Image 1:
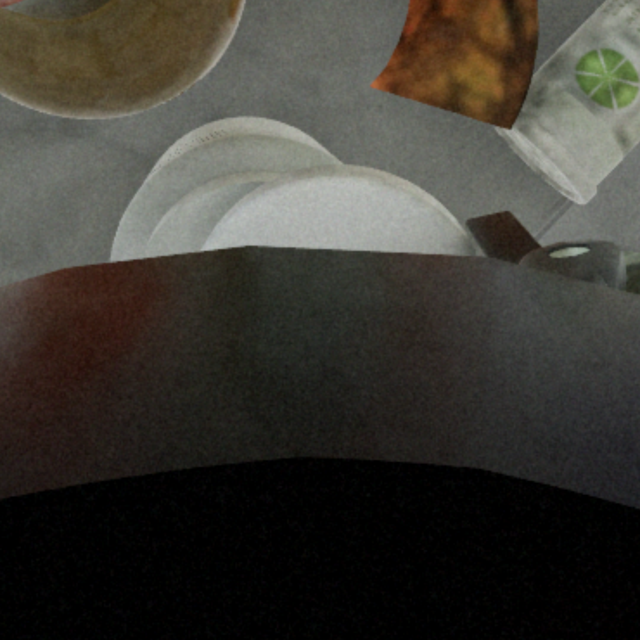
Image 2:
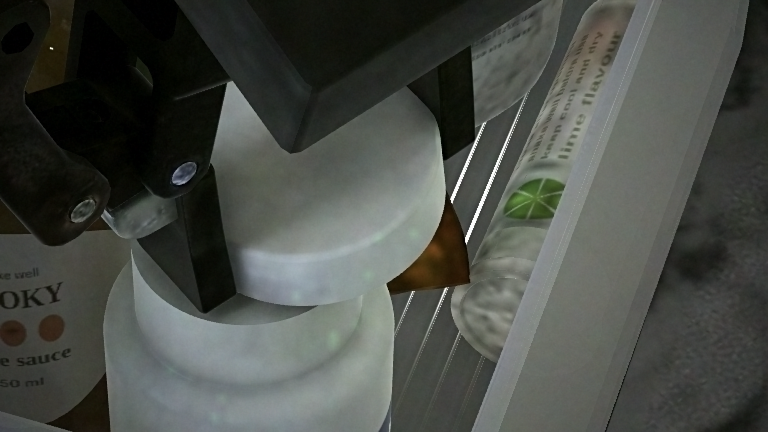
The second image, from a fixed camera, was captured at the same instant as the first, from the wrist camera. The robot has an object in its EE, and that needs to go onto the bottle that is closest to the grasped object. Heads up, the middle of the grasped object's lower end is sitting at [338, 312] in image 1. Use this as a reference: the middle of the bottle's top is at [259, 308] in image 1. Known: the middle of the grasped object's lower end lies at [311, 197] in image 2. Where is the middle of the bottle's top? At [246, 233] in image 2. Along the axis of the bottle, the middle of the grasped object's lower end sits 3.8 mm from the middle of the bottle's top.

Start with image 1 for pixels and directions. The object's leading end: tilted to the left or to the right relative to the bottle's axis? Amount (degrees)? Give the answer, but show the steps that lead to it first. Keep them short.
Leading end at [338, 312]
10 mm back along its center line: [337, 328]
If it were straight, that would be at [345, 327]
The difference has a component of 7.3 px to the left
At about 6.72 px/mm, that's 7.3 / 6.72 = 1.1 mm
Its tail end leans asin(1.1 / 10) = 6° that way, so its leading end points to the right
Final answer: right, 6°
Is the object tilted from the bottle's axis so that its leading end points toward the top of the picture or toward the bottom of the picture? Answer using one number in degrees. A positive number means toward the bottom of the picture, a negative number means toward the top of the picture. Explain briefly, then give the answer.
Leading end at [338, 312]
10 mm back along its center line: [337, 328]
If it were straight, that would be at [345, 327]
The difference has a component of 0.9 px toward the bottom of the picture
At about 6.57 px/mm, that's 0.9 / 6.57 = 0.1 mm
Its tail end leans asin(0.1 / 10) = 1° that way, so its leading end points toward the top of the picture
Final answer: -1
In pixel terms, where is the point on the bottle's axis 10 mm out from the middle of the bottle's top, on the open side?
[261, 322]
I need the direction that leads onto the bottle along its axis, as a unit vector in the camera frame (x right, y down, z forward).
[-0.11, -0.17, 0.98]
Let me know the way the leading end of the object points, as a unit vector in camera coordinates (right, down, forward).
[0.00, -0.19, 0.98]
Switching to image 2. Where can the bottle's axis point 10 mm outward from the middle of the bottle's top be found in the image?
[245, 196]
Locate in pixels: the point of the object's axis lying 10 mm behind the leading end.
[306, 162]
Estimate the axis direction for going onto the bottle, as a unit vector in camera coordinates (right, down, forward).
[-0.02, 0.65, 0.76]
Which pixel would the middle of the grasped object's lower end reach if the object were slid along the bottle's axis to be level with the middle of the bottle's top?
[311, 212]
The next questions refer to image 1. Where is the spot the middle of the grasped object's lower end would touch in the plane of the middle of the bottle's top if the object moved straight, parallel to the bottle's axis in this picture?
[336, 307]
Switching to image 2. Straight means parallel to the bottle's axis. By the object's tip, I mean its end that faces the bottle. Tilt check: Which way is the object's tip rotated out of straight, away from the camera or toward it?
The tip is rotated 3° away from the camera.
